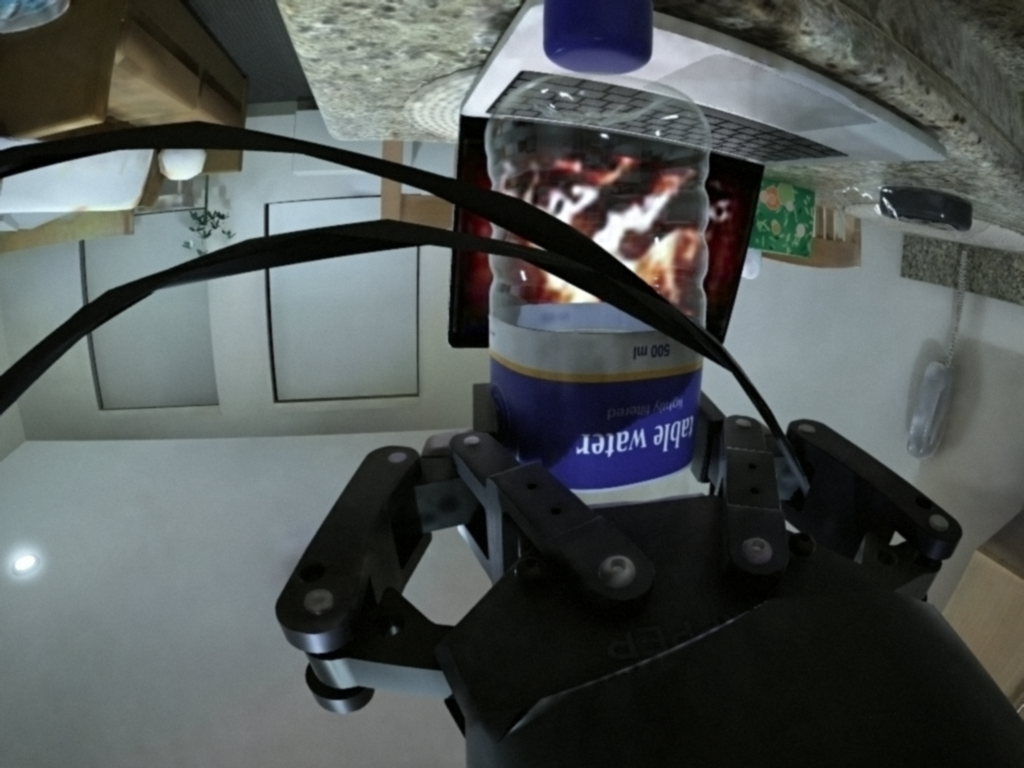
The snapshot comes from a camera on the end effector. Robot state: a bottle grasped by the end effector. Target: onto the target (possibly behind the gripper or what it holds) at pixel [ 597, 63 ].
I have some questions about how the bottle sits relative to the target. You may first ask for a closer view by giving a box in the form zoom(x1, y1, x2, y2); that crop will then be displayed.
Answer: zoom(320, 0, 830, 510)
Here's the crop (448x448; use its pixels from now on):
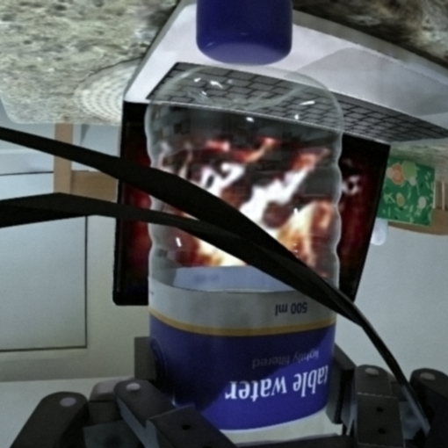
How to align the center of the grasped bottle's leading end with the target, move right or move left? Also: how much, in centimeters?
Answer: Right, 0.1 cm
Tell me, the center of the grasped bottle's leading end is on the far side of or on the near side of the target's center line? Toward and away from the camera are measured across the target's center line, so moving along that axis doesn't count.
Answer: Far side
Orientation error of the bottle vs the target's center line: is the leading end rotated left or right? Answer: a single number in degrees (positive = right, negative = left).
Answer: -3
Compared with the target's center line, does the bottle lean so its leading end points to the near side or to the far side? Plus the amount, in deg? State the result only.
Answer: Far side, 1 degree
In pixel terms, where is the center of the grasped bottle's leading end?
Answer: [240, 85]
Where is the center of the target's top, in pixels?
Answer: [243, 55]
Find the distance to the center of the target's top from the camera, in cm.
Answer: 14.9 cm
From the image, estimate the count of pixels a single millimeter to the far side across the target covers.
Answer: 1.0
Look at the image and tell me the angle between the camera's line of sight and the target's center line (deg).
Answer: 70 degrees
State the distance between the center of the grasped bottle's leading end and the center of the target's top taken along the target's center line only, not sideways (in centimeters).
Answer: 0.8 cm
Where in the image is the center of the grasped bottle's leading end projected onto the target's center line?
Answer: [242, 78]
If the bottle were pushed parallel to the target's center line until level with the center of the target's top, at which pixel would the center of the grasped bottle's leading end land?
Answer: [241, 63]
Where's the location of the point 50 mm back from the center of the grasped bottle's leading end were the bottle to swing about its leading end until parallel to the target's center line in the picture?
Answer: [233, 228]
